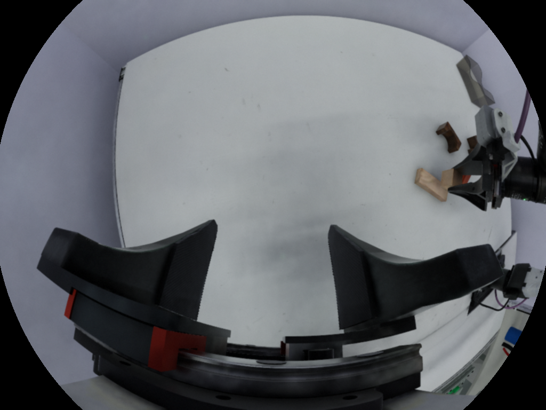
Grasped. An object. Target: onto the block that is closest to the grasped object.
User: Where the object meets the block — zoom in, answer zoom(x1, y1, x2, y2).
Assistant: zoom(370, 130, 470, 230)
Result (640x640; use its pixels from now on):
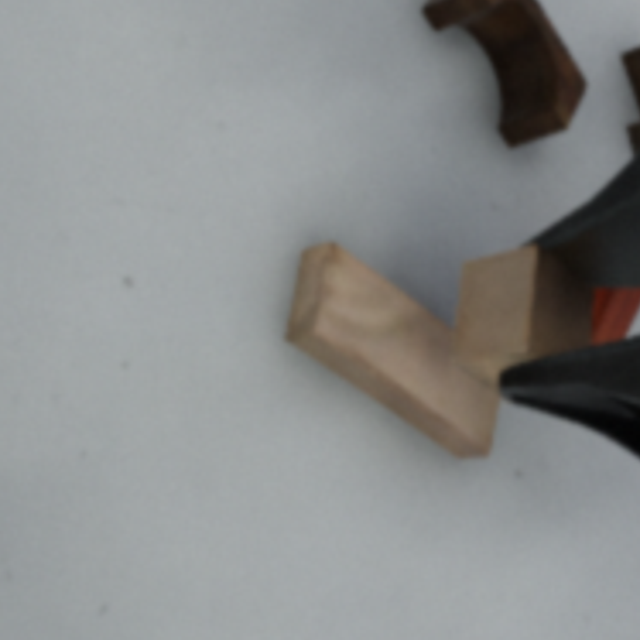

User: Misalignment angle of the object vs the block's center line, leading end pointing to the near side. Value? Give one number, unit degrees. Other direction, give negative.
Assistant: -1

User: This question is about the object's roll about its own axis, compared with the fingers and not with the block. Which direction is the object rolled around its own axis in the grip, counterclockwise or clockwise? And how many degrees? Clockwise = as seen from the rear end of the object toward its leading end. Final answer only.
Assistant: clockwise, 2 degrees

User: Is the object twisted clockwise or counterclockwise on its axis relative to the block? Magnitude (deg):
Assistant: counterclockwise, 2 degrees

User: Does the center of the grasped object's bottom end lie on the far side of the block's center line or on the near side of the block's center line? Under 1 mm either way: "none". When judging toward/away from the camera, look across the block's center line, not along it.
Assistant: near side

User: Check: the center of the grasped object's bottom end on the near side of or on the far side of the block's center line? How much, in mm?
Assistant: near side, 4.6 mm

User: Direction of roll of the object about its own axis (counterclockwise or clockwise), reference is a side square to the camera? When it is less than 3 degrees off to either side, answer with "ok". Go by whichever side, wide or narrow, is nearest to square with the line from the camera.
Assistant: clockwise

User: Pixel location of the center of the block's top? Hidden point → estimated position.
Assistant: x=418, y=352

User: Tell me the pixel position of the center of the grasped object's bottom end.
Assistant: x=485, y=333

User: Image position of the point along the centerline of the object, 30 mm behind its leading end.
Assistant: x=562, y=319

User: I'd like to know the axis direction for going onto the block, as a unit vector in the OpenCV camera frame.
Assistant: [0.00, 0.03, 1.00]

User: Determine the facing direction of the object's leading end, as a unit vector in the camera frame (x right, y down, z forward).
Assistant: [0.01, 0.03, 1.00]

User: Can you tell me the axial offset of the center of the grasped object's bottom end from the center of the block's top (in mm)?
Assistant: 33.0 mm

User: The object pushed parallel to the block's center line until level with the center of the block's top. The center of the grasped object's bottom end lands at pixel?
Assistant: x=408, y=346

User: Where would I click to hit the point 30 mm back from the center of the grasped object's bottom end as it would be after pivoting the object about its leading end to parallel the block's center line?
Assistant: x=563, y=319
